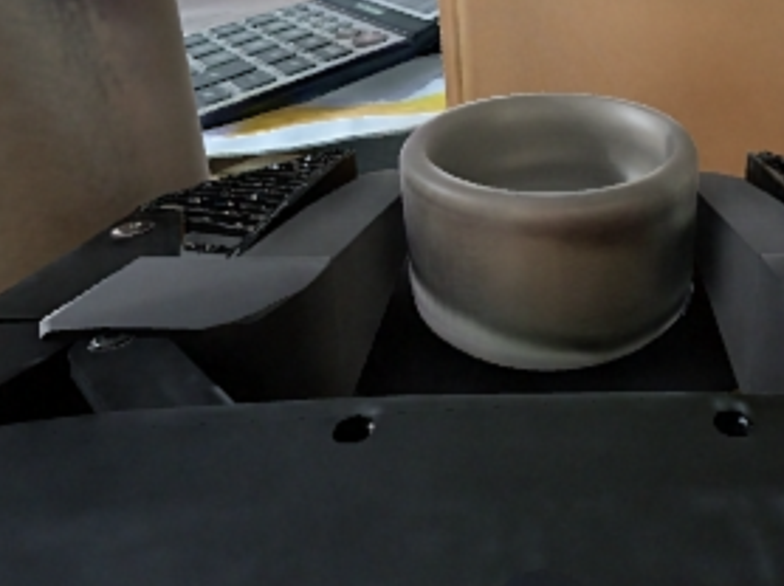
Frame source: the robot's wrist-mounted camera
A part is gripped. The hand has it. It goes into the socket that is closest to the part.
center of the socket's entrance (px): (558, 275)
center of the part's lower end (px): (554, 282)
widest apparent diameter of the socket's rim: 271 px
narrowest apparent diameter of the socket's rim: 157 px
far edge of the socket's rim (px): (557, 212)
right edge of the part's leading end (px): (683, 278)
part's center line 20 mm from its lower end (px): (553, 204)
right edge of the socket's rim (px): (690, 272)
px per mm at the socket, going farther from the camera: 2.4
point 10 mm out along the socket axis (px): (558, 238)
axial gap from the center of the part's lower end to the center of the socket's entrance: 1.5 mm
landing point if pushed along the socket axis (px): (554, 288)
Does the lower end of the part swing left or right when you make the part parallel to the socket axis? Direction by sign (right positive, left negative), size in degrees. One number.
0
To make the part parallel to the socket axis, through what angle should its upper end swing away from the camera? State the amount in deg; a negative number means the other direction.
0
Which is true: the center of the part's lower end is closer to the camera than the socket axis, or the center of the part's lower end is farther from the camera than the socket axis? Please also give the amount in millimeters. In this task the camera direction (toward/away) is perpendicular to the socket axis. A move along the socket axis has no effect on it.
4.9 mm closer
